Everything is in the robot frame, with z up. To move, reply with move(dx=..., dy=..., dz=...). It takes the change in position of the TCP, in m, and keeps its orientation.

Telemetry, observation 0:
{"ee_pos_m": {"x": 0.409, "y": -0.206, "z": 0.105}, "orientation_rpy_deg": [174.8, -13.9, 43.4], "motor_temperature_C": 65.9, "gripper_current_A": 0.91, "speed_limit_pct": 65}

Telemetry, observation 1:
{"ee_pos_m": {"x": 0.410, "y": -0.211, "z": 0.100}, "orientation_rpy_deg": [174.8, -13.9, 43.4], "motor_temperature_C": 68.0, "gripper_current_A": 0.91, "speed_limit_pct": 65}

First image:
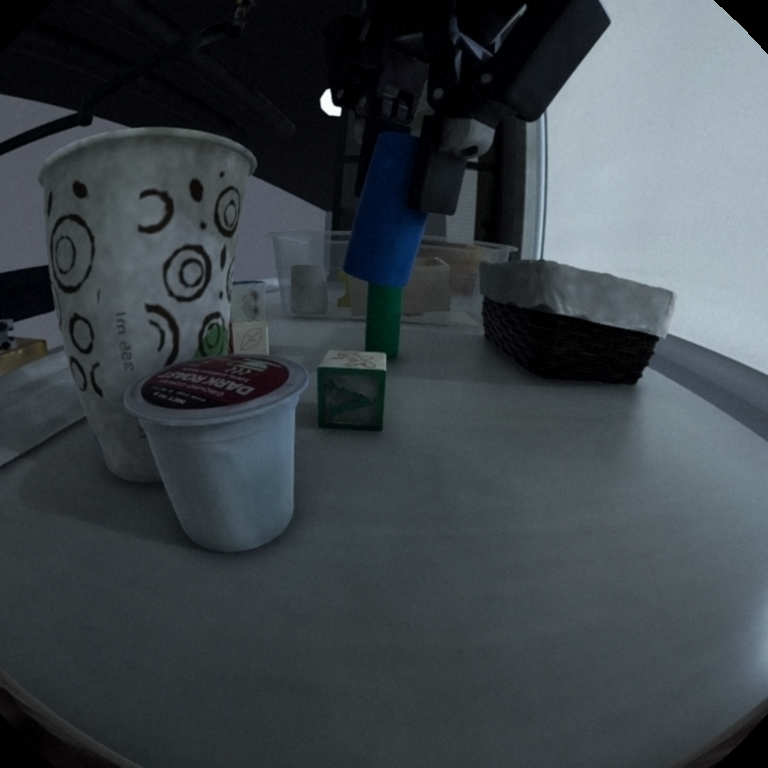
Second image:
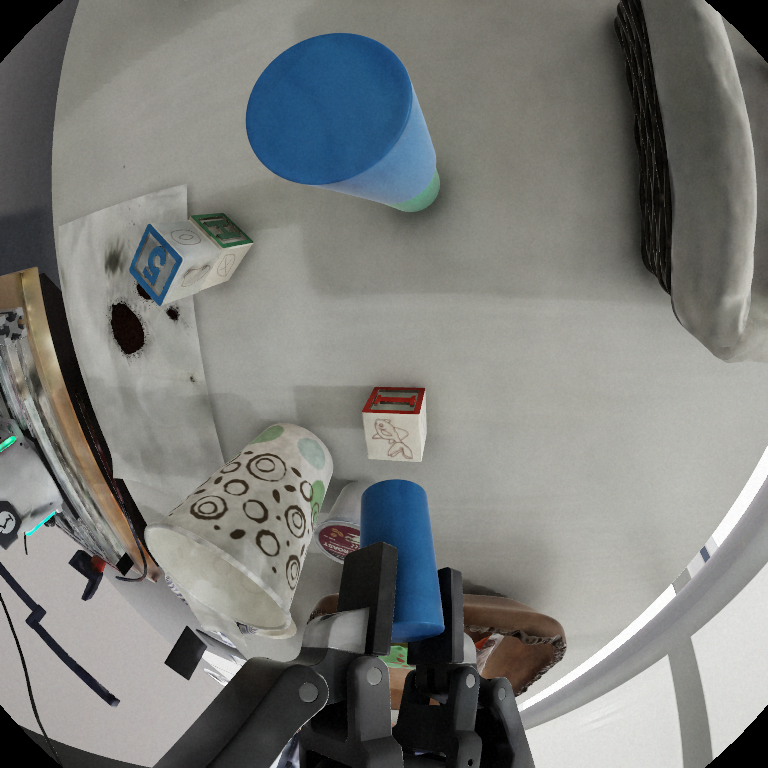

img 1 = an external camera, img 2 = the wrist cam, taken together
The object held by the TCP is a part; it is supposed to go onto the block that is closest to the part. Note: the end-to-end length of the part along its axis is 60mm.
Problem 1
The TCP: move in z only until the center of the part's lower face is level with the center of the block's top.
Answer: move(dx=0.000, dy=0.000, dz=-0.039)
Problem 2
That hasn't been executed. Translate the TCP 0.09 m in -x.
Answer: move(dx=-0.090, dy=0.000, dz=0.000)
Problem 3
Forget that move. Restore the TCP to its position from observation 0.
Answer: move(dx=-0.001, dy=0.005, dz=0.005)
